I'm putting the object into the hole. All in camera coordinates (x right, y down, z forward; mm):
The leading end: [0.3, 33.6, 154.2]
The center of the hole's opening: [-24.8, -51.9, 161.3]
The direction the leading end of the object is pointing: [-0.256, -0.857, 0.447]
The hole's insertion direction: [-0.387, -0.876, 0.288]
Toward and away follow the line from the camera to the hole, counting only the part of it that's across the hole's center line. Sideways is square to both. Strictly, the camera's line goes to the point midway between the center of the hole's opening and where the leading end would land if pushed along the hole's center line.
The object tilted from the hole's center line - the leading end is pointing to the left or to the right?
right
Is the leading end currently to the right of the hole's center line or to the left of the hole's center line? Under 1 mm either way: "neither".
left
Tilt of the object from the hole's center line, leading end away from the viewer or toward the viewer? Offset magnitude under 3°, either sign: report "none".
away
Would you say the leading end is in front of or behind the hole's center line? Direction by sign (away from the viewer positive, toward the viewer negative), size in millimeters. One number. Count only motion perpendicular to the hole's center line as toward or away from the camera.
19.2
